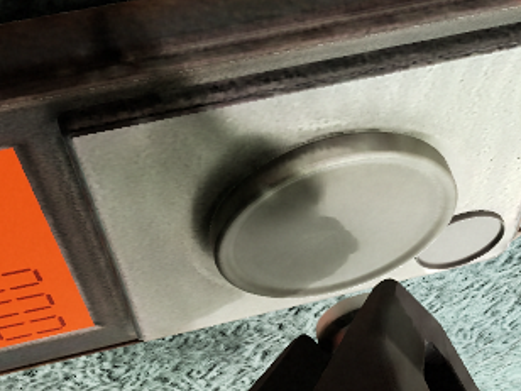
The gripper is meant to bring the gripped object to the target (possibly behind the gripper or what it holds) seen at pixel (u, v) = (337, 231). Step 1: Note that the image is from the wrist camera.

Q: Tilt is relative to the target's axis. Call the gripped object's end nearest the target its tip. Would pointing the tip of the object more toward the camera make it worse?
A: No
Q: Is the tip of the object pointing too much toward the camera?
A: No
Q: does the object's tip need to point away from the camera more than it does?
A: no
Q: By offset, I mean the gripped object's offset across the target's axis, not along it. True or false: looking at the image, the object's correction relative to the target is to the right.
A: True
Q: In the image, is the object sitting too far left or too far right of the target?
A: Left
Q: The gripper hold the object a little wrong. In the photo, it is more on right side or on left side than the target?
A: Left side
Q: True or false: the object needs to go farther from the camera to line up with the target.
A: False
